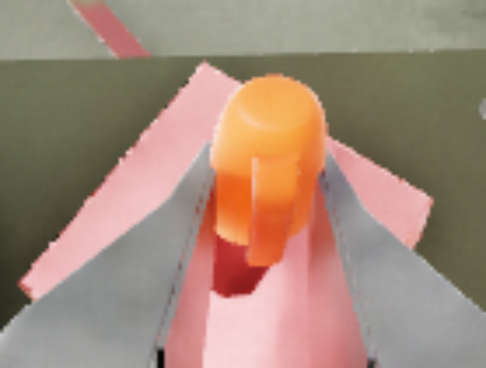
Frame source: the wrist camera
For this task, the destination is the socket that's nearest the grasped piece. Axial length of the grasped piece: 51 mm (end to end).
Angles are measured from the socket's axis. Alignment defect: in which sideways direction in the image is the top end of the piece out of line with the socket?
Right
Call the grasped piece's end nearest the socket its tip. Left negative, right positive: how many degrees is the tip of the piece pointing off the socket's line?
-4.5°
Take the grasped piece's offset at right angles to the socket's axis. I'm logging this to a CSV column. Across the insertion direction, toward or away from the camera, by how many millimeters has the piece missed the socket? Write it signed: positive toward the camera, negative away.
-2.4
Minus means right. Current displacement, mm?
-6.9 mm
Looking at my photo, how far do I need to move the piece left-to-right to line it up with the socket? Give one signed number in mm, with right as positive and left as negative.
-6.9 mm
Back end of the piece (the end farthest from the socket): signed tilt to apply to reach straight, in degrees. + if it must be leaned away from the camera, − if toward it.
2.6°
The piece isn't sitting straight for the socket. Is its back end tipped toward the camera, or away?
Toward
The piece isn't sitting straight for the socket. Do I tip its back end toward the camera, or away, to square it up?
Away
